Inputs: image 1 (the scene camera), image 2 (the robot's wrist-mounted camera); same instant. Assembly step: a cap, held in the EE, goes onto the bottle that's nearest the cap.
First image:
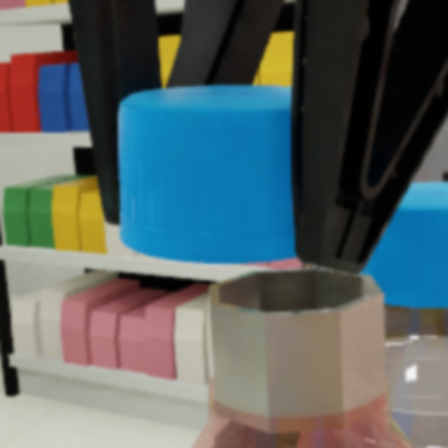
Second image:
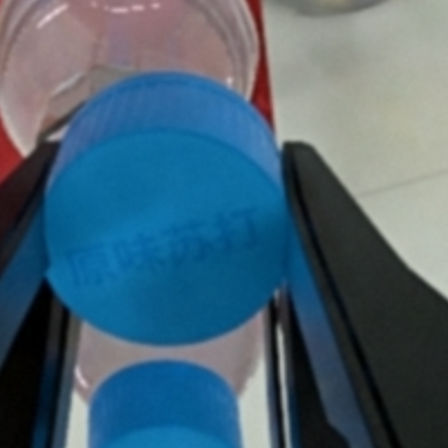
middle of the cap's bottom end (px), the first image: [230, 232]
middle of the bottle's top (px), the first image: [293, 289]
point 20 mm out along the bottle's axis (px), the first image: [287, 148]
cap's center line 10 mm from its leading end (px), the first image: [229, 163]
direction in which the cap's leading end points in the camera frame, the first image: [0.02, 0.96, 0.27]
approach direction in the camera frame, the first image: [0.06, 0.97, 0.22]
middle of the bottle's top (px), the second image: [112, 176]
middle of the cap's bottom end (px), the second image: [168, 178]
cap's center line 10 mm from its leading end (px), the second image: [166, 212]
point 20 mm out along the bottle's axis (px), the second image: [107, 243]
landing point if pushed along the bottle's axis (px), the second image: [166, 154]
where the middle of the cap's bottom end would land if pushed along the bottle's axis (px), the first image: [233, 288]

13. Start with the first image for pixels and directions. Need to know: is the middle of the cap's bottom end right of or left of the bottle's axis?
left

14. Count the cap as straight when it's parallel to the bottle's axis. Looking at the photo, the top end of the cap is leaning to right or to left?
right

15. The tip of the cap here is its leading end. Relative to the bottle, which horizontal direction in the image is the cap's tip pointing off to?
Left

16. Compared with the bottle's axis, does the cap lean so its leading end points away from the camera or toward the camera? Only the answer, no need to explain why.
away

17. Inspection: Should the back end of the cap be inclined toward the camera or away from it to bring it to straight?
The back end should be inclined 3° away from the camera.

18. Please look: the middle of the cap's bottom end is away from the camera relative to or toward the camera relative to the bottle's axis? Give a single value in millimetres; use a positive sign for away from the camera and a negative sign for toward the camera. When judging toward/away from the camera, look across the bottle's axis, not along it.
1.7

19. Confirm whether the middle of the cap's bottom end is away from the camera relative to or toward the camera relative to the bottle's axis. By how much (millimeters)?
1.7 mm away
